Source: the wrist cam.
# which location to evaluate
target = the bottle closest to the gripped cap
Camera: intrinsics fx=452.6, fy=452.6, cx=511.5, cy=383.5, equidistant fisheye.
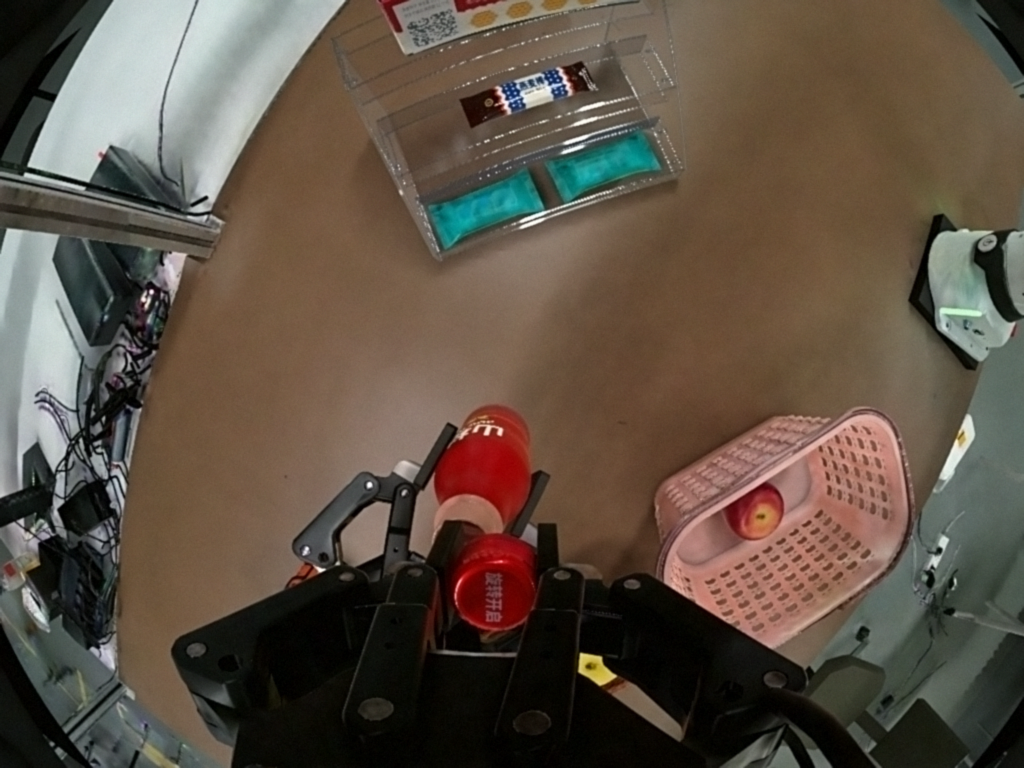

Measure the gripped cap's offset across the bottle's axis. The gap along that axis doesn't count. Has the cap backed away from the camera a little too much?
No
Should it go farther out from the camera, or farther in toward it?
Farther out from the camera, 4.7 mm.
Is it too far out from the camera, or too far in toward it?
Too far in toward the camera, 4.7 mm.
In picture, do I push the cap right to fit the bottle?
No
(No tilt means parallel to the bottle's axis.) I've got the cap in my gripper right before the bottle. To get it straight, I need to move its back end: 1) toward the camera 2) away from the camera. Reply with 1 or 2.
2
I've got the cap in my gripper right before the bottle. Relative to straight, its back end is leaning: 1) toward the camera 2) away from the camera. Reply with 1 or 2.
1
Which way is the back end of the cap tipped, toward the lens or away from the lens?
Toward the lens
